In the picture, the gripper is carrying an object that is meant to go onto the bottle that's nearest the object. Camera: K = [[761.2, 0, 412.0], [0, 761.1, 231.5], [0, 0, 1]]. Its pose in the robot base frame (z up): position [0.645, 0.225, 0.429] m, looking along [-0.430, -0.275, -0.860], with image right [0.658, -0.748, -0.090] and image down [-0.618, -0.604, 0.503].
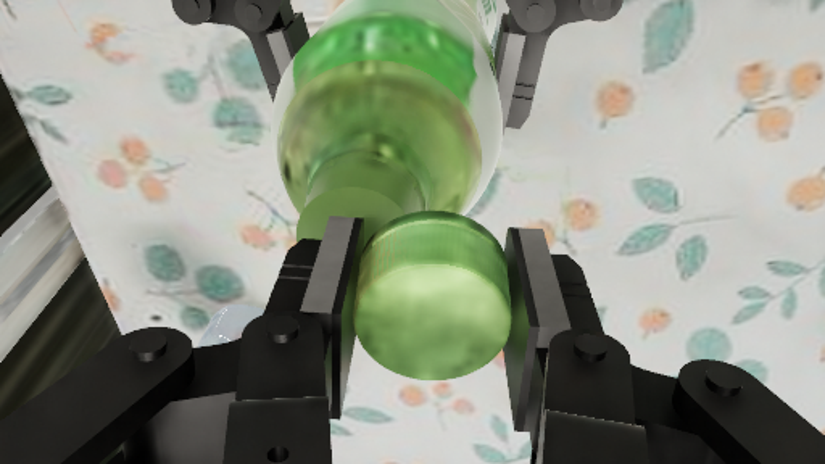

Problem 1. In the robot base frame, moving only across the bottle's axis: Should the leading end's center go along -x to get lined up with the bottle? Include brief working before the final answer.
Move right ≈ -17.1 mm, along [0.51, -0.86, 0.00]
Move farther from the camera ≈ -0.6 mm, along [-0.86, -0.51, 0.00]
x: -17.1 × 0.51 + -0.6 × -0.86 = -8.2 mm
Answer: Yes
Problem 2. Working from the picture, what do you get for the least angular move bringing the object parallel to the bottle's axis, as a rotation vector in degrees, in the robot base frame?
[-5, 1, 0]
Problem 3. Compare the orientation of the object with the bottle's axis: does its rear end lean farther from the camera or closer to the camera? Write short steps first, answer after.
If it were straight, the object would be seen about 33° from end-on
It's seen about 37° from end-on
Its rear end leans 37 - 33 = 4° farther from the camera, so its leading end points closer to the camera
Answer: Farther
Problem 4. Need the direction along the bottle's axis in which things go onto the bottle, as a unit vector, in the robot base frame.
[0.00, 0.00, -1.00]
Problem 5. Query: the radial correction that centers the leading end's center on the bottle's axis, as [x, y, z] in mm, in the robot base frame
[-8.2, 15.0, 0.0]
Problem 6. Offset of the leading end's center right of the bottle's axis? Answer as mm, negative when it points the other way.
+17.1
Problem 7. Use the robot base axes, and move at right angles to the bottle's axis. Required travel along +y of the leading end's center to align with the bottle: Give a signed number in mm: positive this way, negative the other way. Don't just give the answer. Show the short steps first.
Move right ≈ -17.1 mm, along [0.51, -0.86, 0.00]
Move farther from the camera ≈ -0.6 mm, along [-0.86, -0.51, 0.00]
y: -17.1 × -0.86 + -0.6 × -0.51 = 15.0 mm
Answer: +15.0
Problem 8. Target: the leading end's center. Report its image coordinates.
(433, 272)
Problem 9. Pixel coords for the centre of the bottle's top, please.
(355, 241)
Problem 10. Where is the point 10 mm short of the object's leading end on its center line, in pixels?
(432, 303)
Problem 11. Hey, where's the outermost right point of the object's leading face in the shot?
(505, 284)
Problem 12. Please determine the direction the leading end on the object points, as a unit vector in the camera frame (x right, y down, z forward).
[0.03, -0.56, 0.83]
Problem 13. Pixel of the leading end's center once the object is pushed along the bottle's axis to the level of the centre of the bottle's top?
(434, 260)
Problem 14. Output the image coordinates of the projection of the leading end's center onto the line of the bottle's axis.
(351, 252)
